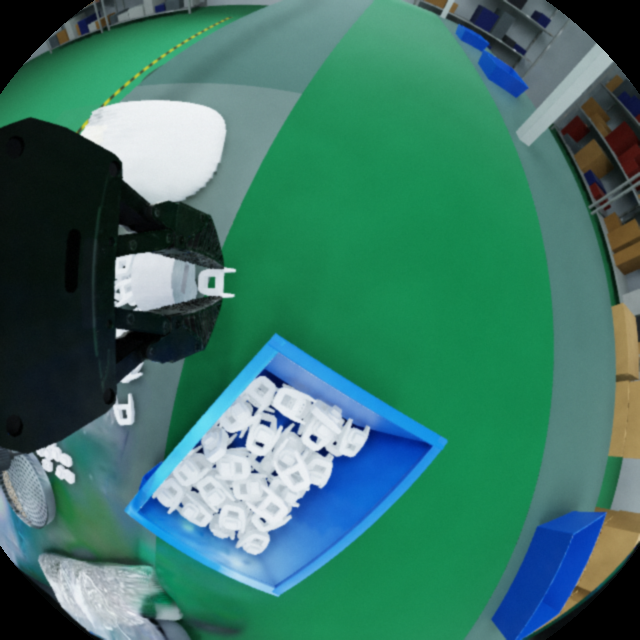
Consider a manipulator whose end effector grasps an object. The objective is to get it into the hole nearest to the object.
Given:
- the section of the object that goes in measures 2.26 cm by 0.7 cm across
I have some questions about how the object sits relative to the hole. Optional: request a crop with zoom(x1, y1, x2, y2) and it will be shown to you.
zoom(140, 230, 240, 330)
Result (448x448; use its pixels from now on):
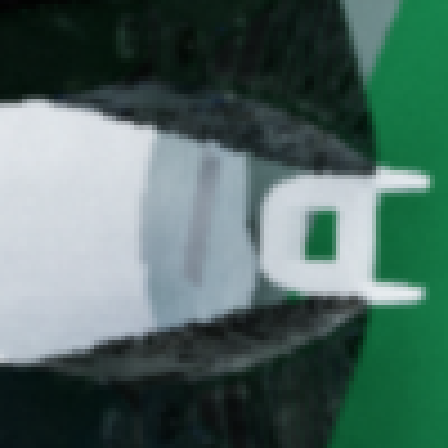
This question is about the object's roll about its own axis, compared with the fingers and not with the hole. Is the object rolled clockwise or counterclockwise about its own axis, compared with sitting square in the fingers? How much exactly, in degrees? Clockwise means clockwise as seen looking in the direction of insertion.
2 degrees clockwise
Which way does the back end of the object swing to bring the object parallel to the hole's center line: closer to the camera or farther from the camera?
farther
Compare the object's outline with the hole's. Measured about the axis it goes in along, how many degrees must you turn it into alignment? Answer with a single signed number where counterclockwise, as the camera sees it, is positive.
-18 degrees
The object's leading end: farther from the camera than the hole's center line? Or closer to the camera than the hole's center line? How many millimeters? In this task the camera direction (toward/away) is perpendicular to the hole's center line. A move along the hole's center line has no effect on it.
Hard to tell from this view: probably between 18.0 mm closer and 7.0 mm closer. A closer look or another angle would help.
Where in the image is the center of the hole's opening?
(201, 214)
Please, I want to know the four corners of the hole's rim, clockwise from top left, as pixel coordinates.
(205, 138), (220, 161), (199, 291), (181, 272)
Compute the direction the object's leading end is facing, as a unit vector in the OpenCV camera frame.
[-0.99, -0.07, 0.12]
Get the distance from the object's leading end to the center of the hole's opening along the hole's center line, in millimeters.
17.7
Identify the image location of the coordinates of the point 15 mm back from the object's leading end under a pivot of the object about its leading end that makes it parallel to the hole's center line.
(349, 236)
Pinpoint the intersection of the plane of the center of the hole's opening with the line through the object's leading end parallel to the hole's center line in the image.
(178, 231)
